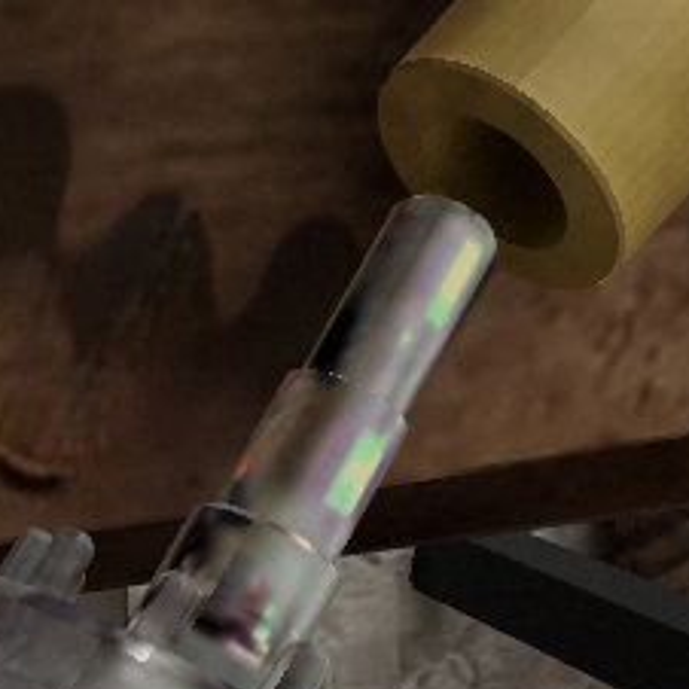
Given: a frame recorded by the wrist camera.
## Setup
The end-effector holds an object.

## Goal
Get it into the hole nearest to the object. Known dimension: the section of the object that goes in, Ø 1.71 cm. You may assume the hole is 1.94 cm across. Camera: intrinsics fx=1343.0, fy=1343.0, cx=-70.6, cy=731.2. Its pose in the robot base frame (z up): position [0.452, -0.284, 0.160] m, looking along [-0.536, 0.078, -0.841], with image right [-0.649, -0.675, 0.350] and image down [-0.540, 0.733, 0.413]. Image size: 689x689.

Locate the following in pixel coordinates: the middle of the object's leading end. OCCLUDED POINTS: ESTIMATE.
[448, 222]
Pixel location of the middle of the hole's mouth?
[491, 183]
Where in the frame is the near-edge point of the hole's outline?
[524, 148]
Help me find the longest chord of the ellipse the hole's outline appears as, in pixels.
178 px
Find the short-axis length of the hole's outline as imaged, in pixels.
90 px
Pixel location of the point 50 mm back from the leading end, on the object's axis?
[209, 647]
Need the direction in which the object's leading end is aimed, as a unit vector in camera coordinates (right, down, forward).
[0.49, -0.87, -0.04]
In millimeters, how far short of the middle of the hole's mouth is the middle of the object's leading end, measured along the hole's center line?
10.0 mm
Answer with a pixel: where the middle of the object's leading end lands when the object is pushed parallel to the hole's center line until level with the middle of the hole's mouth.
[517, 148]
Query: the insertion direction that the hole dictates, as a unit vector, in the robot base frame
[0.00, -1.00, 0.00]
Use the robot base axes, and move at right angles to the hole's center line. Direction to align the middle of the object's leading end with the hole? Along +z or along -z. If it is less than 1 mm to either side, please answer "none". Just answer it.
-z
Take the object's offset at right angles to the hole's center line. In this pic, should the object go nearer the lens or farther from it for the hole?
Farther
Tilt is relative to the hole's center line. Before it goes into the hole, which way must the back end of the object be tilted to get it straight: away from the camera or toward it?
The back end must be tilted 2° away from the camera.
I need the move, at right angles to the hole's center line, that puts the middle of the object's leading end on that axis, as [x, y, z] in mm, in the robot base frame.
[-5.3, 0.0, -6.9]
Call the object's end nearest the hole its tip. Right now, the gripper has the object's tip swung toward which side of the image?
Left
